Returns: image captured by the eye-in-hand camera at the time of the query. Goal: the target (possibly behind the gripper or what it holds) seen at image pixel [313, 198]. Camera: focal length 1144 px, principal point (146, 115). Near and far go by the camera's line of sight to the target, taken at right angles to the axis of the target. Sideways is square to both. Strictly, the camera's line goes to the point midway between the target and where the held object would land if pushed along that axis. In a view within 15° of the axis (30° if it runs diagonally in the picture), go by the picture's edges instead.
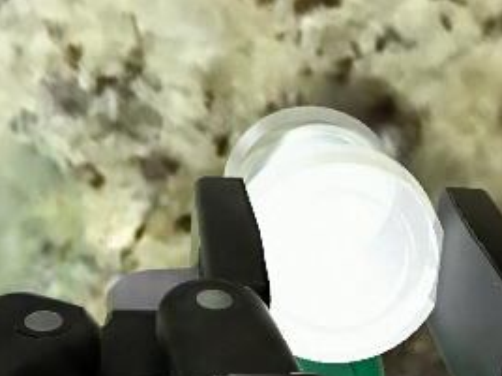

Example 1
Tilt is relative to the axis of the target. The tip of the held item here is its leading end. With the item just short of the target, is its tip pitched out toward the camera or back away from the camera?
Out toward the camera

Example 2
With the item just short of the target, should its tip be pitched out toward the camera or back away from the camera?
Back away from the camera

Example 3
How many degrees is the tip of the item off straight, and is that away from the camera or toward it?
4°, toward the camera

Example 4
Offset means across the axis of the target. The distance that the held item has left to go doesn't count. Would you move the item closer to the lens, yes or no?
No

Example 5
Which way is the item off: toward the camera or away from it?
Toward the camera, 4.4 mm.
